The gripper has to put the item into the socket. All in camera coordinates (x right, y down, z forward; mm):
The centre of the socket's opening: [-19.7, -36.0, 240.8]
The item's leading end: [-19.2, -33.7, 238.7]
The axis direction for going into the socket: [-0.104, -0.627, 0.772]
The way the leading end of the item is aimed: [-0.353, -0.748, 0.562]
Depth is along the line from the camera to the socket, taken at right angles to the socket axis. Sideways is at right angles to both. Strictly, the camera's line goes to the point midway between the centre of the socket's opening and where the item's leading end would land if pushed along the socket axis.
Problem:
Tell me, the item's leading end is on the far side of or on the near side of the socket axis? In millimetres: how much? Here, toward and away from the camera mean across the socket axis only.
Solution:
0 mm
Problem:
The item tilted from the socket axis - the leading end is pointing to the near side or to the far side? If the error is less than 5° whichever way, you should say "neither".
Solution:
Near side
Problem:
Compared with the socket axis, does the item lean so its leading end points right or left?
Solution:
Left
